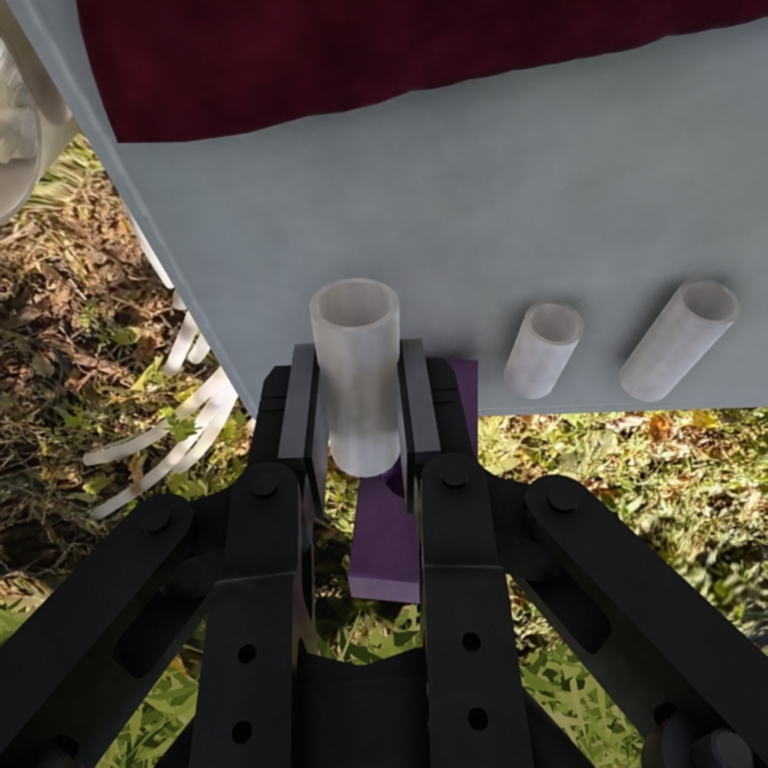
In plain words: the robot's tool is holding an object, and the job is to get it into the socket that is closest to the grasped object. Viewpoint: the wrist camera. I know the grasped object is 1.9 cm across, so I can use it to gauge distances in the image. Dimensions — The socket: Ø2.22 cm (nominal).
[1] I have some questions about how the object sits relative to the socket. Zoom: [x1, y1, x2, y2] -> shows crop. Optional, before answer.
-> [180, 200, 570, 590]
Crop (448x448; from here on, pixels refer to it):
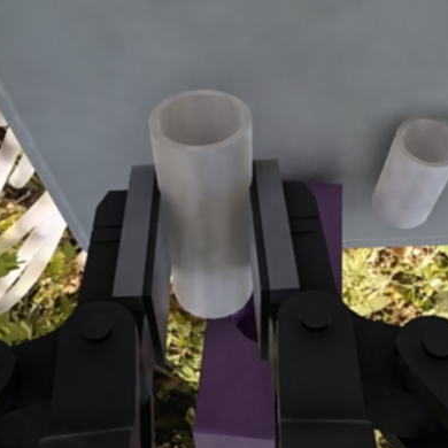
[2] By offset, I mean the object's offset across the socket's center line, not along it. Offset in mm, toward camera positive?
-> 7.2 mm
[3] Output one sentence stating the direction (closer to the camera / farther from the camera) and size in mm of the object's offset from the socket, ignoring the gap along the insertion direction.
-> The object is 7.2 mm closer to the camera.
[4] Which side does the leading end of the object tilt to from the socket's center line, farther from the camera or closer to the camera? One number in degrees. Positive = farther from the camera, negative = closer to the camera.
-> -13
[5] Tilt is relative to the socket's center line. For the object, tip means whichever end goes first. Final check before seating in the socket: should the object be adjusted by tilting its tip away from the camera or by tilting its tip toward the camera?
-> It should be adjusted by tilting its tip 13° away from the camera.
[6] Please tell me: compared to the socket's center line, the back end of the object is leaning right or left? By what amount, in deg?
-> 3° left
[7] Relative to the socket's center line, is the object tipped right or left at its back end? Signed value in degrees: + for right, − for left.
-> -3
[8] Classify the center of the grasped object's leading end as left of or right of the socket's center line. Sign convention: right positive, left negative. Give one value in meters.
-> -0.0152
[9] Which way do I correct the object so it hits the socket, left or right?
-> right
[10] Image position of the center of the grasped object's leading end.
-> (213, 285)
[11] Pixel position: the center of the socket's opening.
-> (269, 307)
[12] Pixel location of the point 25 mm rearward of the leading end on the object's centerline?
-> (207, 213)
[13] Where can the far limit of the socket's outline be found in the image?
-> (271, 272)
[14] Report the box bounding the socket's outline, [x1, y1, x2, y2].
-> [230, 272, 308, 345]
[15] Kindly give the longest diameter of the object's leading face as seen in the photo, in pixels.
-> 79
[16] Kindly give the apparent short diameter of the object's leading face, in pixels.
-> 62
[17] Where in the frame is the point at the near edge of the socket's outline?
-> (267, 345)
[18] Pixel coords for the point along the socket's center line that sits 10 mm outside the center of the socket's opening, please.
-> (271, 293)
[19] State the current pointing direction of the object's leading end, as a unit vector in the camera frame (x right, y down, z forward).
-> [0.03, 0.71, 0.71]
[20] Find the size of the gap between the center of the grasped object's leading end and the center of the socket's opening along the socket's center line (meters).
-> 0.0279
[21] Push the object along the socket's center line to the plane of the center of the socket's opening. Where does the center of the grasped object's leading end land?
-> (214, 327)
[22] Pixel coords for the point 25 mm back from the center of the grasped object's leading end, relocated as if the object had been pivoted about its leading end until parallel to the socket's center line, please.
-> (212, 235)
